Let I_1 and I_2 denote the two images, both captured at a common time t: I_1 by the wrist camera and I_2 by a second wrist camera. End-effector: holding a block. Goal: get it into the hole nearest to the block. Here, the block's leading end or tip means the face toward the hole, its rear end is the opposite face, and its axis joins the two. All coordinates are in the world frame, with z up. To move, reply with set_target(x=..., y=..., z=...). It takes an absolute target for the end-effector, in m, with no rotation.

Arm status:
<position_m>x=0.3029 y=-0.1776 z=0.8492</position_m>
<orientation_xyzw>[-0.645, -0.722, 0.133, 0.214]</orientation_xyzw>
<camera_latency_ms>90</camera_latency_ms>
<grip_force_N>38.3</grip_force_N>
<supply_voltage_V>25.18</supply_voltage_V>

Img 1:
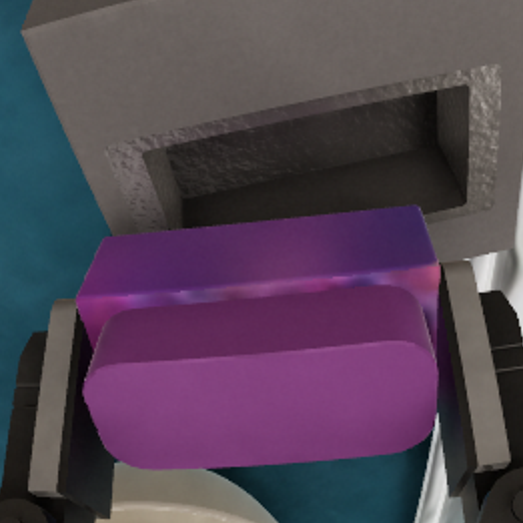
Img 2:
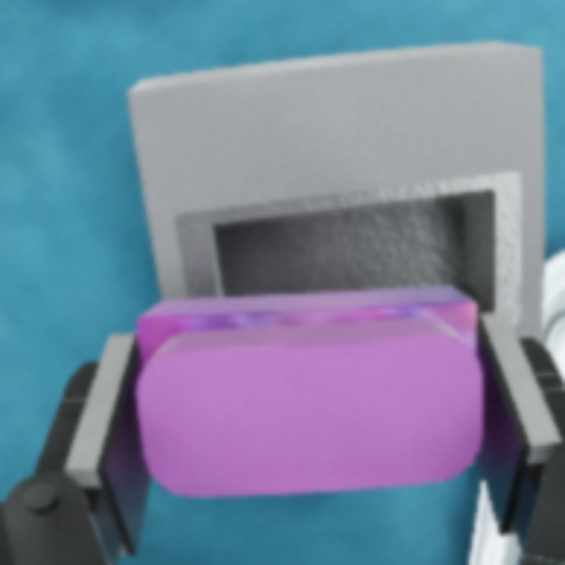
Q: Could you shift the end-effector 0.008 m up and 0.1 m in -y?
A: set_target(x=0.3029, y=-0.2776, z=0.8572)
